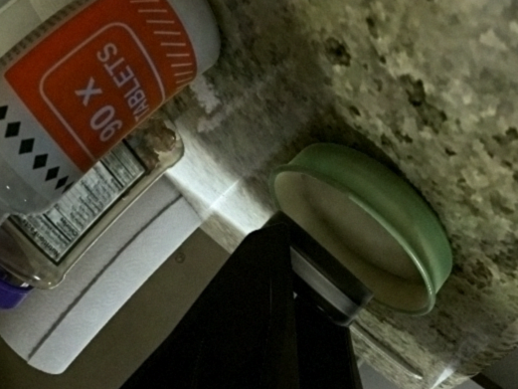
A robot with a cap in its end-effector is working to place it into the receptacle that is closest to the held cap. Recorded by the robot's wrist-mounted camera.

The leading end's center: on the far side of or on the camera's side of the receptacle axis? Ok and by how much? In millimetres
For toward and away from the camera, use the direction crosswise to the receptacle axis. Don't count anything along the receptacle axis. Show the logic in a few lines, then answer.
Leading end at (326,251), receptacle at (344,248)
Gap along the axis ≈ 8.9 mm
Pushed straight in, it lands at (344,231)
Its miss has a component of 12.8 px towards the camera
Scale that way ≈ 1.0 px/mm
Offset = 12.8 / 1.0 = 12.8 mm
So: 12.8 mm to the camera's side
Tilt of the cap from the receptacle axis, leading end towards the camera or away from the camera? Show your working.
Leading end at (326,251)
10 mm back along its center line: (305,275)
If it were straight, that would be at (306,274)
The difference has a component of 1.8 px away from the camera
At about 0.67 px/mm, that's 1.8 / 0.67 = 2.7 mm
Its back end leans asin(2.7 / 10) = 16° that way, so its leading end points towards the camera
So: towards
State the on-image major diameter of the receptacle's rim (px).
198
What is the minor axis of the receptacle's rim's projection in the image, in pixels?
67
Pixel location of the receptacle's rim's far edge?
(326,267)
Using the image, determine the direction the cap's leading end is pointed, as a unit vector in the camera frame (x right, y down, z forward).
[0.67, -0.74, 0.01]
